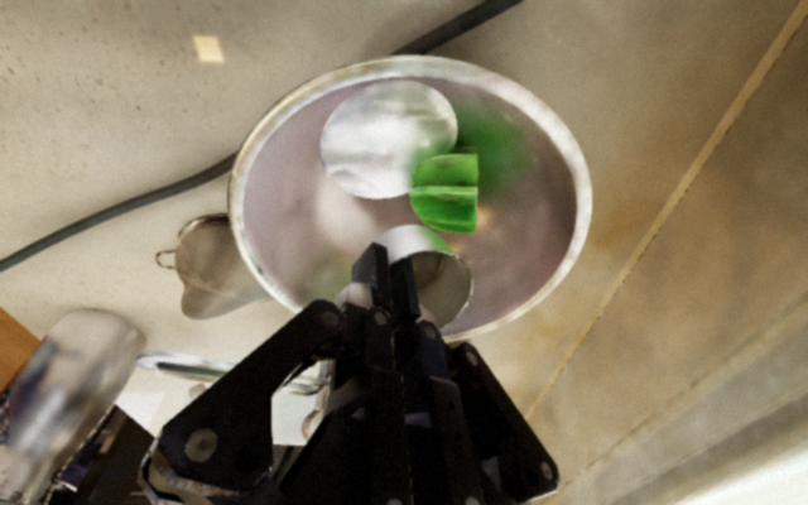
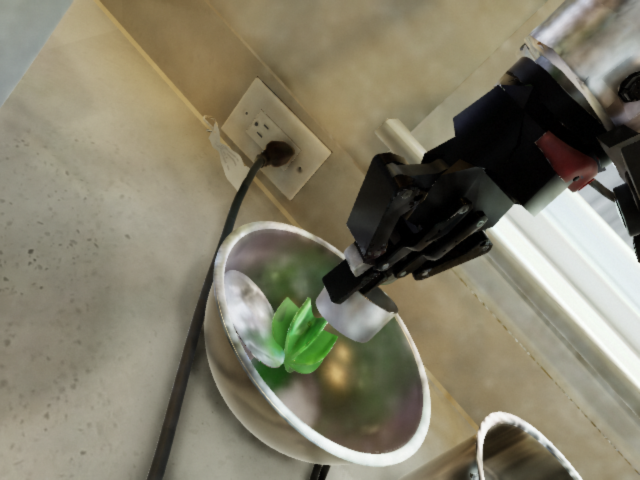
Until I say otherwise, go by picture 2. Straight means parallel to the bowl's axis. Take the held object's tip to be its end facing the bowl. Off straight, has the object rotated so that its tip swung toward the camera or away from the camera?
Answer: Toward the camera
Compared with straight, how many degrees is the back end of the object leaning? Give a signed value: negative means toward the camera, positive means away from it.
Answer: +13°
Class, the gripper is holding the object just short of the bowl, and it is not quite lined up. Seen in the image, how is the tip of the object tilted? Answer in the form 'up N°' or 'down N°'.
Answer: down 11°
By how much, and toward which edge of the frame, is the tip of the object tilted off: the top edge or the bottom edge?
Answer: 11° toward the bottom edge
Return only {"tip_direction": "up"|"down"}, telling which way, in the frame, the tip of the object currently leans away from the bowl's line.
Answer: {"tip_direction": "down"}
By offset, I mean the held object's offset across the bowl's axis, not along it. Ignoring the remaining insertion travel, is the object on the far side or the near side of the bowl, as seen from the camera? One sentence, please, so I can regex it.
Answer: It is on the near side.
